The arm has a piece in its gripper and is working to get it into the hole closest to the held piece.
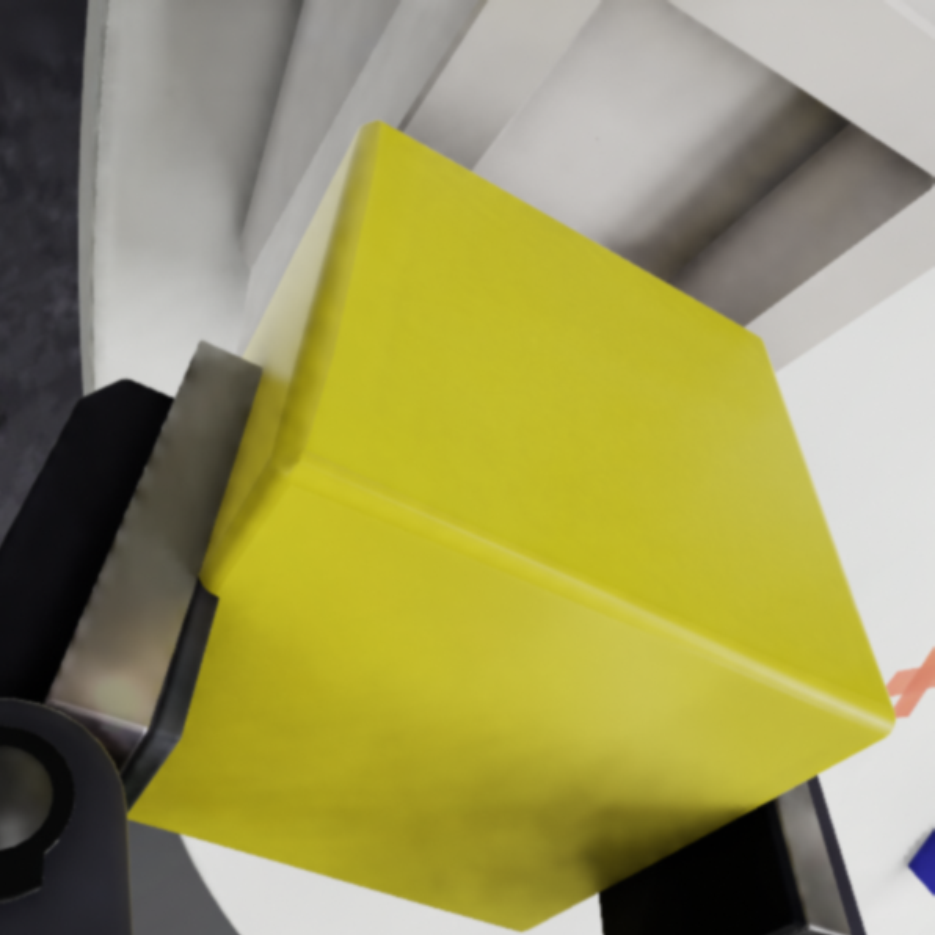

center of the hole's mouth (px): (645,233)
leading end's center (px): (459,398)
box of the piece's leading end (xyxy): [193, 106, 768, 583]
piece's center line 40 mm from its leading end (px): (450,683)
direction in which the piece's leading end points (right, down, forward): [0.04, -0.71, 0.71]
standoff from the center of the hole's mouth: 27.4 mm
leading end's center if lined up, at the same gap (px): (665,400)
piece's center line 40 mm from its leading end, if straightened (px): (453,732)
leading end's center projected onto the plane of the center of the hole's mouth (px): (463,232)

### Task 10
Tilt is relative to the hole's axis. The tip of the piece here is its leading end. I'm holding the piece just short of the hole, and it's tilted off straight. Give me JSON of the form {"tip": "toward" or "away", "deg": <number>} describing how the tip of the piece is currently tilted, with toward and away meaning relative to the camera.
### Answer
{"tip": "away", "deg": 15}

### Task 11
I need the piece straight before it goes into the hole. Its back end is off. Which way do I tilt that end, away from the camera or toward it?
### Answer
Away from the camera.

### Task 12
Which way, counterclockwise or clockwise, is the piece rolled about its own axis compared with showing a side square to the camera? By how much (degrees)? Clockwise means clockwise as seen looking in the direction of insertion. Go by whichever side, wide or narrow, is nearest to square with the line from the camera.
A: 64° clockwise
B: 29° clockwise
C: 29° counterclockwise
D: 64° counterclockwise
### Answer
B

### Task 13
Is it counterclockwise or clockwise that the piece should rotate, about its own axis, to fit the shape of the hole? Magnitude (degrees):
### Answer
clockwise, 1°

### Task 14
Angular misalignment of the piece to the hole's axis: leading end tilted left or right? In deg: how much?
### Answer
left, 2°

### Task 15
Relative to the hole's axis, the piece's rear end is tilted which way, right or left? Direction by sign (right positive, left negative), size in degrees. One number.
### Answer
2
